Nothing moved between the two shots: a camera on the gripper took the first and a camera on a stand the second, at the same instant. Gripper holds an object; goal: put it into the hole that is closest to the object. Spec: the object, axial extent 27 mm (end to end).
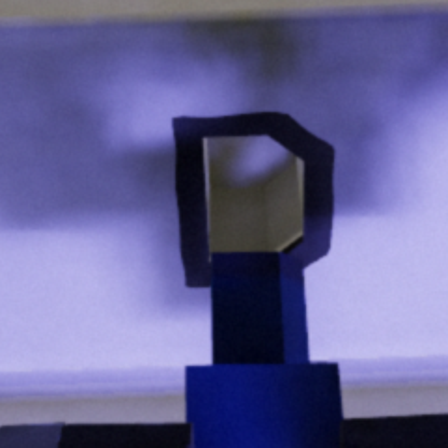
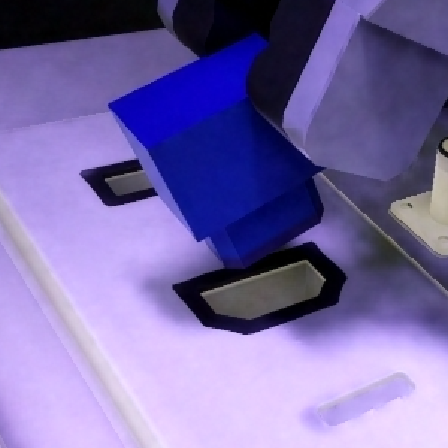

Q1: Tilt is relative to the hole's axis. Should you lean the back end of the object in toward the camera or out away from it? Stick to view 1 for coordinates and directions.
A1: toward
